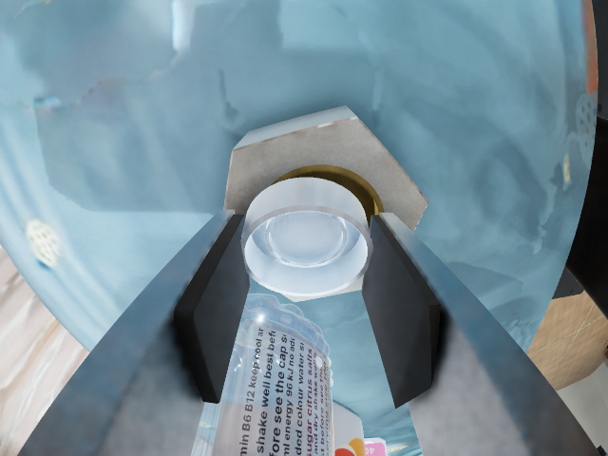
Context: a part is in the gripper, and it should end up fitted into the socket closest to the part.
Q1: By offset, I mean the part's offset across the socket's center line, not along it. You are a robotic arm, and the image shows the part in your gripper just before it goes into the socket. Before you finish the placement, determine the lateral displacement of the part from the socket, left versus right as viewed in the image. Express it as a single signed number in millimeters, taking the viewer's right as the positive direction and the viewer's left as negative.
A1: -4.2 mm

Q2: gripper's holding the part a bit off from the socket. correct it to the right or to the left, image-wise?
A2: to the right

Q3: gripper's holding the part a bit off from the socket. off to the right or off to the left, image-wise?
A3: to the left

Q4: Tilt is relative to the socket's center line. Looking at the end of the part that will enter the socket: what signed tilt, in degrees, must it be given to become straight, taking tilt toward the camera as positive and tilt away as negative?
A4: -11°

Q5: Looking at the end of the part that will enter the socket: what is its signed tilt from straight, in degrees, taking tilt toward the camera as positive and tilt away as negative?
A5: 11°

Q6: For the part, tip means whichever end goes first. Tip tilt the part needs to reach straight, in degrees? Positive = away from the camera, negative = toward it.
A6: +11°

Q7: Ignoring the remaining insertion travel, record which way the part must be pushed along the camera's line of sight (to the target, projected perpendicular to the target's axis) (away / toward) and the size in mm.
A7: Away, 3.5 mm

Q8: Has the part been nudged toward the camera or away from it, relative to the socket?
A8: Toward it

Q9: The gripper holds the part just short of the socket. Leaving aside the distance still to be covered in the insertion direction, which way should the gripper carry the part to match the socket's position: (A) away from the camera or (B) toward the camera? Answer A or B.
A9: A
